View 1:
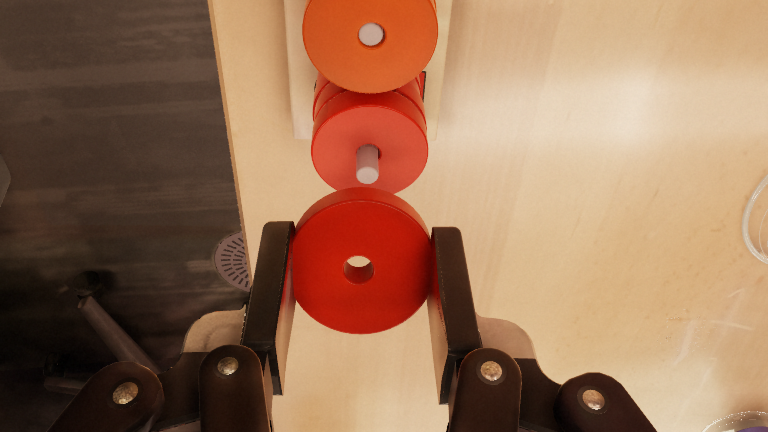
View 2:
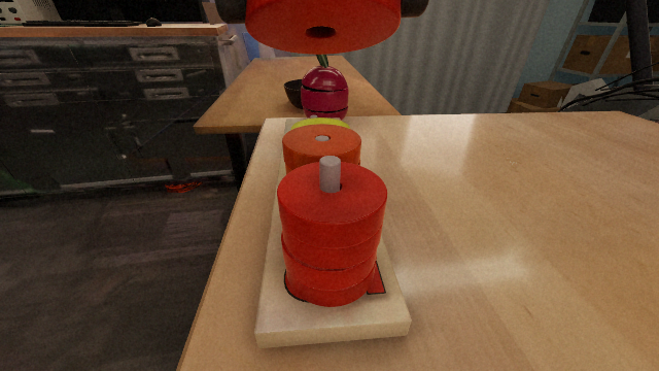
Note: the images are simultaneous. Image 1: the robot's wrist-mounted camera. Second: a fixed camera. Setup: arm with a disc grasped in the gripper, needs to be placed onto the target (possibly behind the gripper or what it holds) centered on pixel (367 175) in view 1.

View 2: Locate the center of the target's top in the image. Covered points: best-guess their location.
(330,159)

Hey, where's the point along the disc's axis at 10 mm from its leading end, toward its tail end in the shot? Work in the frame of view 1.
(361,269)

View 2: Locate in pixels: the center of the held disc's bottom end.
(323,32)

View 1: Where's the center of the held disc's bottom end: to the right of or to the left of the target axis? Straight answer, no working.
left

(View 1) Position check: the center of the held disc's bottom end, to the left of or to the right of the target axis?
left

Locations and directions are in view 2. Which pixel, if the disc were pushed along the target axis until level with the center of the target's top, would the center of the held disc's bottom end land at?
(323,157)

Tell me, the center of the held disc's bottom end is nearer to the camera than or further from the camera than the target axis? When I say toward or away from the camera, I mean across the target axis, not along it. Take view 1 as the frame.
nearer

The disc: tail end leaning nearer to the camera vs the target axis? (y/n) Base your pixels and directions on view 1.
yes

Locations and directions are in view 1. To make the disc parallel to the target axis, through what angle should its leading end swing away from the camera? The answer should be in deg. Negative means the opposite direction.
-22

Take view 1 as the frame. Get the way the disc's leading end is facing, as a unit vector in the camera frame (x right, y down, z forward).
[-0.03, -0.35, 0.94]

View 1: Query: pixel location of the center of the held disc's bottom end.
(361,253)

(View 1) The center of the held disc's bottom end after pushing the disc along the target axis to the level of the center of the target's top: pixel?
(361,170)

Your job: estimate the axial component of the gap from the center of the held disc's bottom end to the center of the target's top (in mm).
34.4

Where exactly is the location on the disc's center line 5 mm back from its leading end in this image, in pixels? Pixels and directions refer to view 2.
(322,10)

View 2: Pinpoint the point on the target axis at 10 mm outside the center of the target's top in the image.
(330,129)

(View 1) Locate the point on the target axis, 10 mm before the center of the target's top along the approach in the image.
(367,197)
